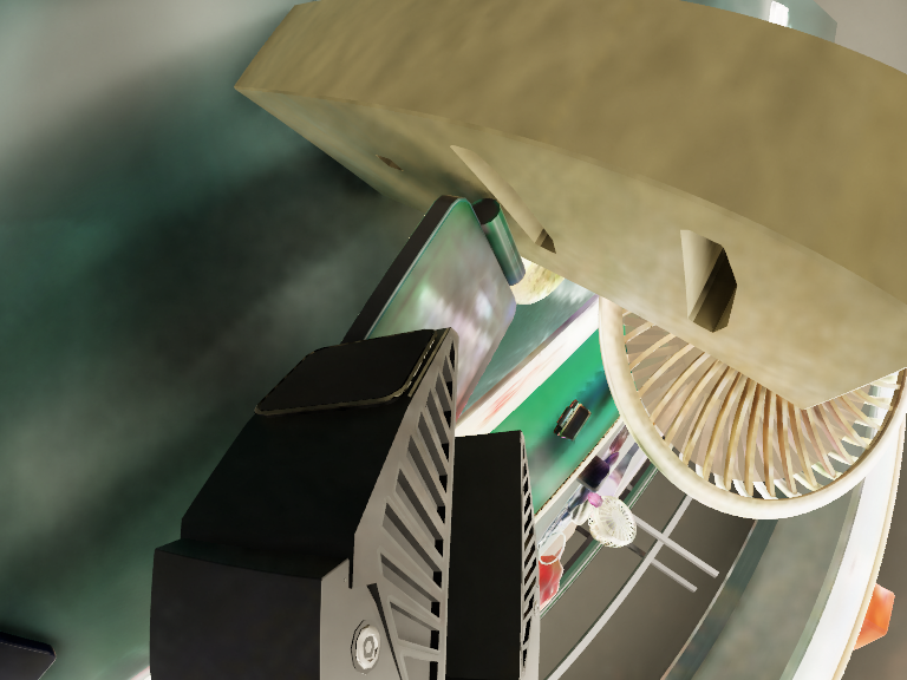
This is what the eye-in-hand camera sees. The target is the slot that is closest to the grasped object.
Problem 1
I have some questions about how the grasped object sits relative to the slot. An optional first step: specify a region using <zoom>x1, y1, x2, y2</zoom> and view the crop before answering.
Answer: <zoom>230, 0, 570, 340</zoom>
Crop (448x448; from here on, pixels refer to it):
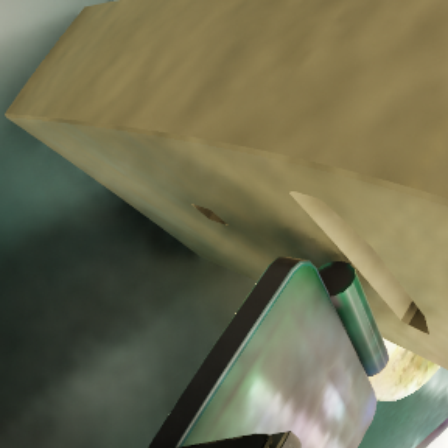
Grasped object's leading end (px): (362, 305)
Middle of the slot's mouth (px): (377, 275)
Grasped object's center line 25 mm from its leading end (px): (301, 408)
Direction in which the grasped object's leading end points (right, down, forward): [0.49, -0.84, 0.25]
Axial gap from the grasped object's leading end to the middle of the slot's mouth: 3.8 mm
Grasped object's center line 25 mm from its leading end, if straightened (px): (298, 413)
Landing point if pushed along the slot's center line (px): (371, 290)
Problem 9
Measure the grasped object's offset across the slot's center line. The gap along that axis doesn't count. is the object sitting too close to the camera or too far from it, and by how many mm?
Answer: too far from the camera, 12.7 mm
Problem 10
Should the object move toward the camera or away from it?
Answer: toward
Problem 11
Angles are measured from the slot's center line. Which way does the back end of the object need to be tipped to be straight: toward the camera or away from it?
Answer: The back end needs to be tipped away from the camera.
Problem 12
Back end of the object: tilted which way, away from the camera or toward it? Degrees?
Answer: Toward the camera, 18°
